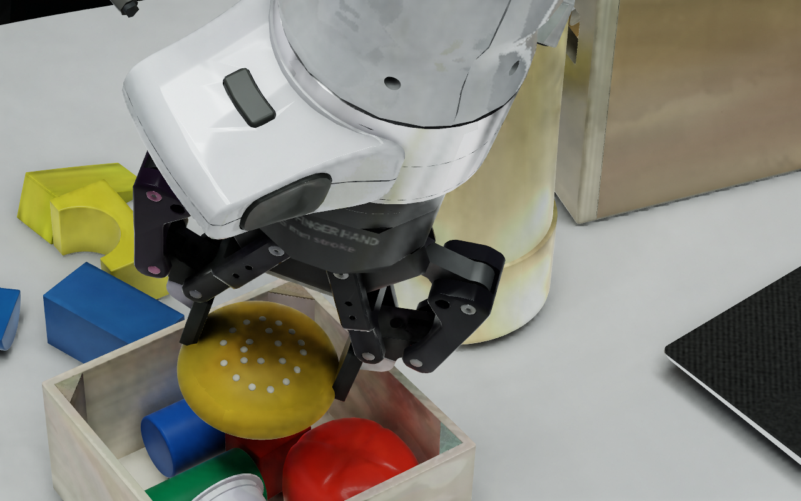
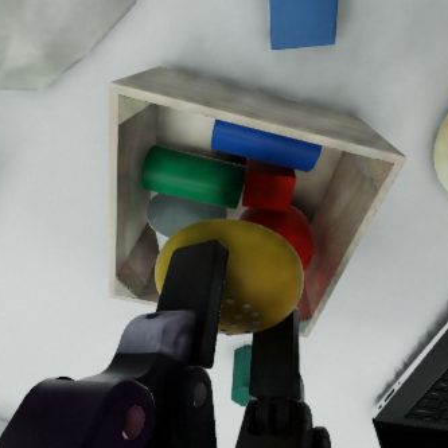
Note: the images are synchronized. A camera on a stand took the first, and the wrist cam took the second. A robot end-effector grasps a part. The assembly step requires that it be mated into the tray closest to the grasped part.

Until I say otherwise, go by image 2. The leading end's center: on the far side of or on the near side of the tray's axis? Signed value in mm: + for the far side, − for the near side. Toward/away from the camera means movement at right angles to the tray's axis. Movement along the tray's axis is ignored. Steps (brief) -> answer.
Image 2: leading end at (230, 268), tray at (232, 240)
Image 1: leading end at (257, 378), tray at (256, 413)
Let g be the gap along the axis, d the offset away from image 2's camera, and s the offset to the right in image 2
s ≈ 0.8 mm
In image 2 it looks 12.8 mm out along the axis: 0.63 g + 0.77 d = 12.8
In image 1 it looks 14.2 mm out along the axis: 0.71 g - 0.55 d + 0.44 s = 14.2
Solving: g = 19.8 mm, d = 0.4 mm
Answer: 0.4
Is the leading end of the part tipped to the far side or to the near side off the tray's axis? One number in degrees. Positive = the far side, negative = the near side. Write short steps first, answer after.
Leading end at (230, 268)
20 mm back along its center line: (225, 308)
If it were straight, that would be at (226, 304)
The difference has a component of 4.5 px to the far side
At about 1.64 px/mm, that's 4.5 / 1.64 = 2.7 mm
Its back end leans asin(2.7 / 20) = 8° that way, so its leading end points to the near side
Answer: -8
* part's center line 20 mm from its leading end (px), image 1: (261, 346)
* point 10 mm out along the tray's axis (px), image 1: (255, 396)
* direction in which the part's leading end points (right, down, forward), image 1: [-0.12, 0.68, 0.73]
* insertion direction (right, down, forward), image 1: [-0.03, 0.76, 0.65]
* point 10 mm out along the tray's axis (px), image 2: (230, 253)
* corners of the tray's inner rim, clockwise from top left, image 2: (118, 93), (397, 163), (303, 332), (114, 295)
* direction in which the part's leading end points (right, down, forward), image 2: [0.07, -0.61, 0.79]
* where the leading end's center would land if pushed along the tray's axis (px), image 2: (233, 241)
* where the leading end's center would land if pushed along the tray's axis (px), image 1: (258, 413)
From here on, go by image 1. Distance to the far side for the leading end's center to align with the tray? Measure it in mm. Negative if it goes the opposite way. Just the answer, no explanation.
-0.2
